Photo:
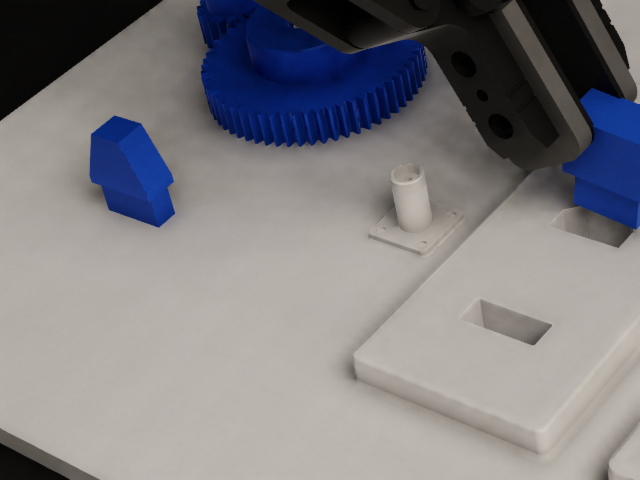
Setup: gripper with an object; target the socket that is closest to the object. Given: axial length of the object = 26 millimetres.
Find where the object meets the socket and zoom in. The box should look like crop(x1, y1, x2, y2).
crop(430, 80, 640, 290)
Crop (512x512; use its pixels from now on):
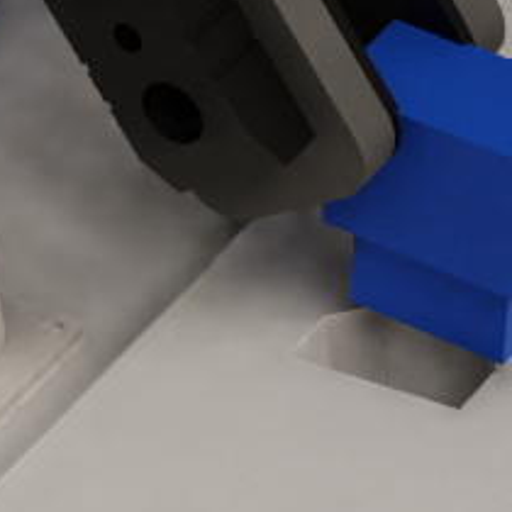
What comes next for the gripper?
Tilt the object's top 7 degrees to the left and 4 degrees away from the viewer, pivoting on its lower end. Shift the object 4.7 mm to the left and 2.0 mm toward the viewer. Then push it straight in.
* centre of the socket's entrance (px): [400, 350]
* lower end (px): [447, 308]
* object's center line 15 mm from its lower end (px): [456, 186]
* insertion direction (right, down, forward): [0.18, 0.77, 0.61]
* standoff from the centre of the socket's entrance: 2.9 mm
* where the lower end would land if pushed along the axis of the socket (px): [449, 332]
